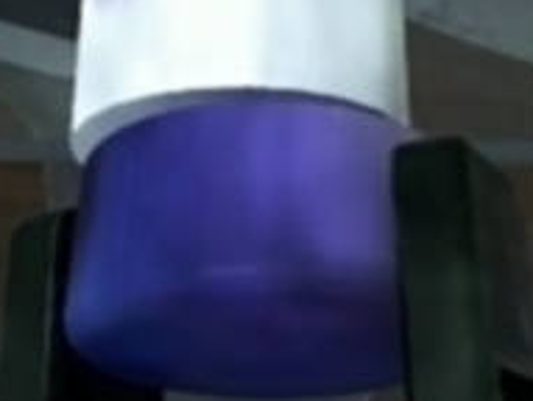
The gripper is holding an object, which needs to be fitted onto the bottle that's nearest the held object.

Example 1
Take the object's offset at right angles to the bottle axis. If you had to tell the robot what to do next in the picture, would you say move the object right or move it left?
I'd say move it left.
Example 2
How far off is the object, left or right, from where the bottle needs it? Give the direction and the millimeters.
3 mm right
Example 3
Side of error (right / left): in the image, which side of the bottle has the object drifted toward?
Right
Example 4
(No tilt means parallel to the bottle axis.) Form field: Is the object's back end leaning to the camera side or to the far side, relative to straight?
The back end leans 5.2° to the camera side.
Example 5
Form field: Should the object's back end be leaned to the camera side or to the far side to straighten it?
The back end should be leaned 5.2° to the far side.
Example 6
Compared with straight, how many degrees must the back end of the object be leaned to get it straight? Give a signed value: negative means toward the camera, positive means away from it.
+5.2°
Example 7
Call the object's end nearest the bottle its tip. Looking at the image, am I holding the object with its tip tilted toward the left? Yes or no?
No
